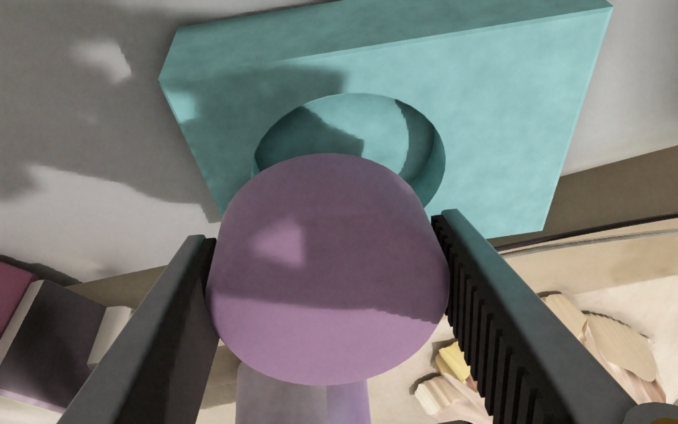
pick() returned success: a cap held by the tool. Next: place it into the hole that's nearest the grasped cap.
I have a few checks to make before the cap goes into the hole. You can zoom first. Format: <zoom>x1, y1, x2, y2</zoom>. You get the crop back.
<zoom>120, 0, 520, 400</zoom>
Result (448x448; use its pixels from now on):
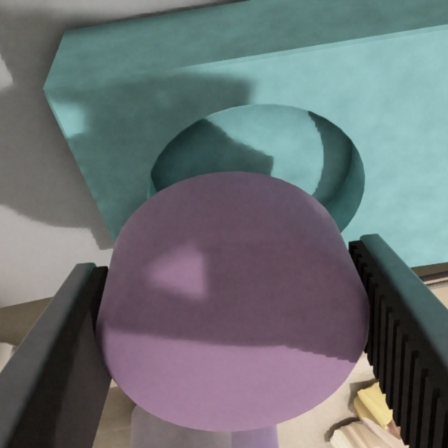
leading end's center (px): (229, 271)
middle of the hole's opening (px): (256, 199)
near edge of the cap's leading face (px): (214, 169)
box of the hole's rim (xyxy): [147, 103, 365, 270]
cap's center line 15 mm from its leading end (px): (233, 314)
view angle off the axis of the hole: 42°
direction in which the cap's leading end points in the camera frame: [-0.08, -0.56, 0.82]
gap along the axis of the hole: 19 mm
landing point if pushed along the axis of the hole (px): (225, 217)
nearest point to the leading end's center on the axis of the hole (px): (265, 254)
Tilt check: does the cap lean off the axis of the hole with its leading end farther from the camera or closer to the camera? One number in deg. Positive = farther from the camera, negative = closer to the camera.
12
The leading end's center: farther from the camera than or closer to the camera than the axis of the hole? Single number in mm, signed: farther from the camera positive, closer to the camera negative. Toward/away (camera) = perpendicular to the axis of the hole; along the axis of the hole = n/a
5
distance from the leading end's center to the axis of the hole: 10 mm
